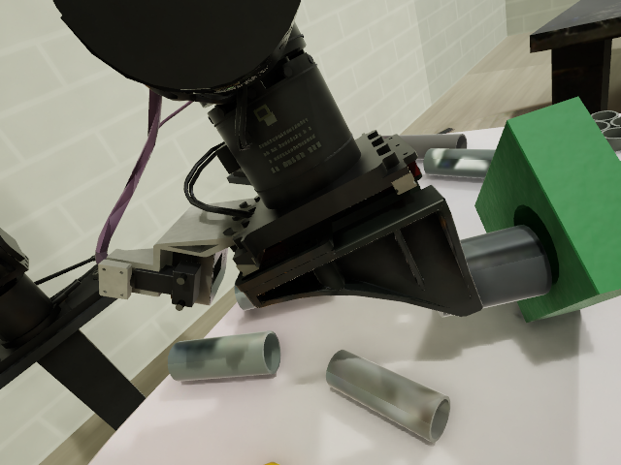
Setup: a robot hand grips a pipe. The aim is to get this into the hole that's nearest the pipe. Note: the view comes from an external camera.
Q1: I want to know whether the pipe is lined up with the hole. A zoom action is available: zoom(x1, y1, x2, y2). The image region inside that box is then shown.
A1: zoom(440, 180, 610, 350)
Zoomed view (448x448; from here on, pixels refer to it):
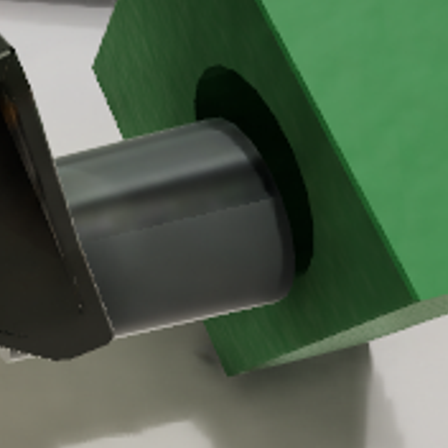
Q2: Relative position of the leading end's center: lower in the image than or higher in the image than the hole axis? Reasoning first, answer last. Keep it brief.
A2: Leading end at (241, 208), hole at (248, 171)
Gap along the axis ≈ 1.6 mm
Pushed straight in, it lands at (249, 206)
Its miss has a component of 33.9 px down in the image
Scale that way ≈ 4.83 px/mm
Offset = 33.9 / 4.83 = 7.0 mm
Final answer: Lower
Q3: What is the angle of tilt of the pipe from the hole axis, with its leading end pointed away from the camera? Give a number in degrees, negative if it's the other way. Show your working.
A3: If it were straight, the pipe would be seen about 71° from end-on
It's seen about 69° from end-on
Its back end leans 71 - 69 = 2° towards the camera, so its leading end points away from the camera
Final answer: 2
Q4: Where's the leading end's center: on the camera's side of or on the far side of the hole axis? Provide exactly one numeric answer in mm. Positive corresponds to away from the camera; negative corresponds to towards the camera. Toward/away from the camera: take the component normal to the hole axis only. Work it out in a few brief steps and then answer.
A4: Leading end at (241, 208), hole at (248, 171)
Gap along the axis ≈ 1.6 mm
Pushed straight in, it lands at (249, 206)
Its miss has a component of 12.7 px away from the camera
Scale that way ≈ 1.82 px/mm
Offset = 12.7 / 1.82 = 7.0 mm
Final answer: 7.0
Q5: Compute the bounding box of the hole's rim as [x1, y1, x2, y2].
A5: [194, 65, 313, 279]
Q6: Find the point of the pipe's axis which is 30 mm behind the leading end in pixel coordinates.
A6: (100, 242)
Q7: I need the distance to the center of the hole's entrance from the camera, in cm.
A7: 24.2 cm
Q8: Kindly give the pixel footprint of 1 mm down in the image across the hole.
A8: 4.9
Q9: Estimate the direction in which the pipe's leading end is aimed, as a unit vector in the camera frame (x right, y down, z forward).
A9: [0.96, -0.25, -0.13]
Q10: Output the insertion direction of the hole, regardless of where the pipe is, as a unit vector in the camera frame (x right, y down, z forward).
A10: [0.94, -0.29, -0.15]
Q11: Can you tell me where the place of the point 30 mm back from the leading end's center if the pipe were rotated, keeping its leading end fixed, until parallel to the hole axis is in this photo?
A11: (101, 247)
